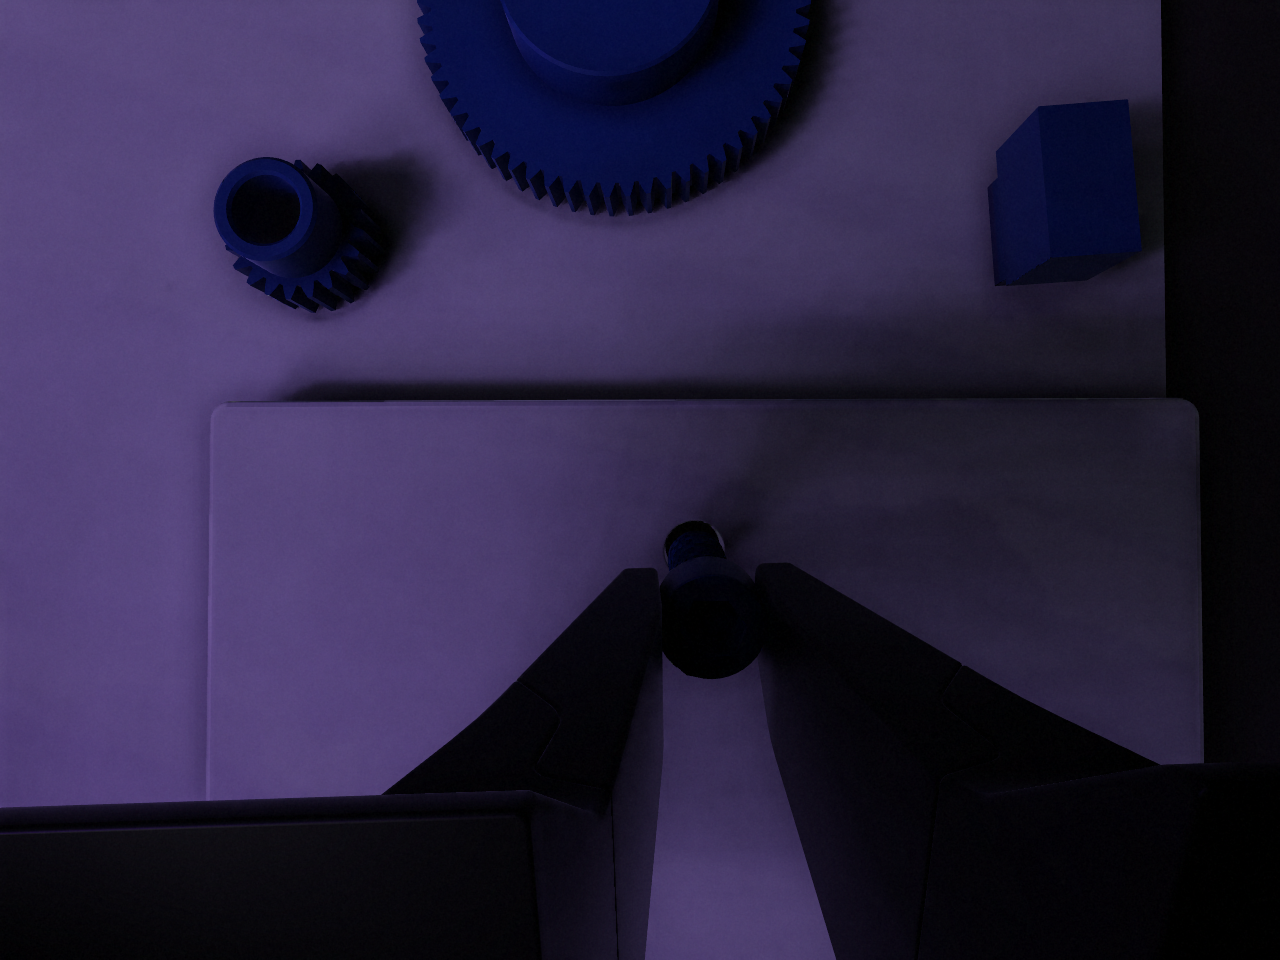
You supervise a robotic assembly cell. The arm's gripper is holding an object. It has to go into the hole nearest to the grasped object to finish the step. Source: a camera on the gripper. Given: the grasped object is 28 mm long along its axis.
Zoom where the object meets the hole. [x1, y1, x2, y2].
[640, 480, 780, 620]
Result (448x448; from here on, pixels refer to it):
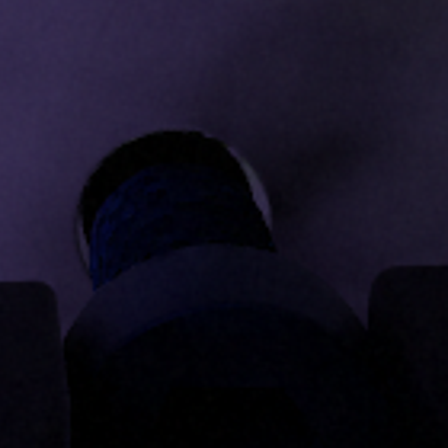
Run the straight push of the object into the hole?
Not yet. Tilt the object's rear end 3° left and 12° toward the top of the picture, pivoting on its leading end. Move the object 0.0006 m toward the top of the picture. Then slide it straight in.
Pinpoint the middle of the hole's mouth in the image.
(173, 226)
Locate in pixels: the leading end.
(177, 245)
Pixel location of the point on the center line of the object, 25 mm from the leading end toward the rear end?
(223, 433)
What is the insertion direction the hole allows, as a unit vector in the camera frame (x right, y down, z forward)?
[0.04, 0.02, 1.00]
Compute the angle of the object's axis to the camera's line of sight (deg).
16°
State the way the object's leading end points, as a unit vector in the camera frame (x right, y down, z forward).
[-0.01, -0.19, 0.98]
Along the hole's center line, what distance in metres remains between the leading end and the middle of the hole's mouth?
Unclear when looking along the axis: probably 0.0000 to 0.0110 m. A look from the side would settle it.
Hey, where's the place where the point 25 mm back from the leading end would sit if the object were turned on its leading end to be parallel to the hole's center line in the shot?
(194, 287)
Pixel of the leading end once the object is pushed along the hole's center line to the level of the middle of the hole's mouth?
(174, 238)
